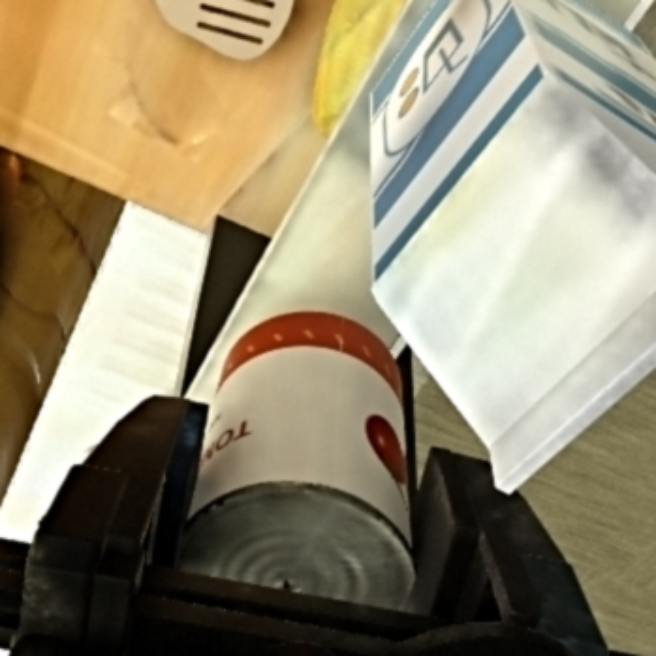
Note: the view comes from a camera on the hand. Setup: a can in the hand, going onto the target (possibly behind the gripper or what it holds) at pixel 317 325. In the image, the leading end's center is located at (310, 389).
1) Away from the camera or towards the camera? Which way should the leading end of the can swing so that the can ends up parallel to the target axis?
Towards

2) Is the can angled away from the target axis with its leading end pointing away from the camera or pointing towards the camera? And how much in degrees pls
Away, 7 degrees
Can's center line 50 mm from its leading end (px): (298, 549)
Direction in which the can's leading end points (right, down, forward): [0.06, -0.49, 0.87]
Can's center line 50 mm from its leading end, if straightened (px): (294, 571)
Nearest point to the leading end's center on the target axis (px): (311, 389)
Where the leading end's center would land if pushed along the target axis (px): (316, 325)
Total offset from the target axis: 0.0004 m
